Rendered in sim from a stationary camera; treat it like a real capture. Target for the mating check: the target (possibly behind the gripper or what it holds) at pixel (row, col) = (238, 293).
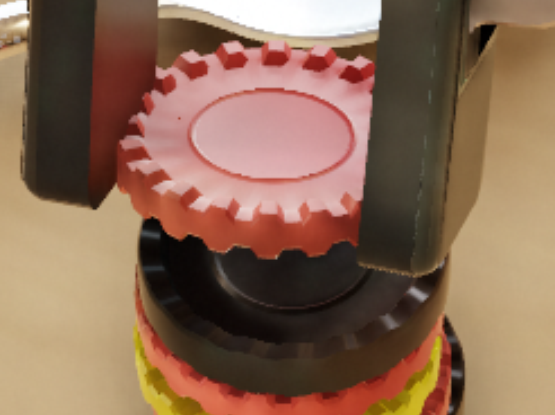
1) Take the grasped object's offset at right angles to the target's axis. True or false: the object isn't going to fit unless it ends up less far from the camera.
True
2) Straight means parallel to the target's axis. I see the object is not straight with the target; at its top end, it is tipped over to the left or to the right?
It is tipped to the right.
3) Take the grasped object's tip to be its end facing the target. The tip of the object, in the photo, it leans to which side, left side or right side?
left
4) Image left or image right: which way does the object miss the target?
Image left
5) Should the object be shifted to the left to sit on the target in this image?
No
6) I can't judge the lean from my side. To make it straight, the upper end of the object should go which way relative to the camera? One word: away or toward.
toward
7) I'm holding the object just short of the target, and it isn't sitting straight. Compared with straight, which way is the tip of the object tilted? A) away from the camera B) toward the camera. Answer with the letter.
B
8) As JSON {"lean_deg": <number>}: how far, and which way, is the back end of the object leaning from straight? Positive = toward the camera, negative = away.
{"lean_deg": -14}
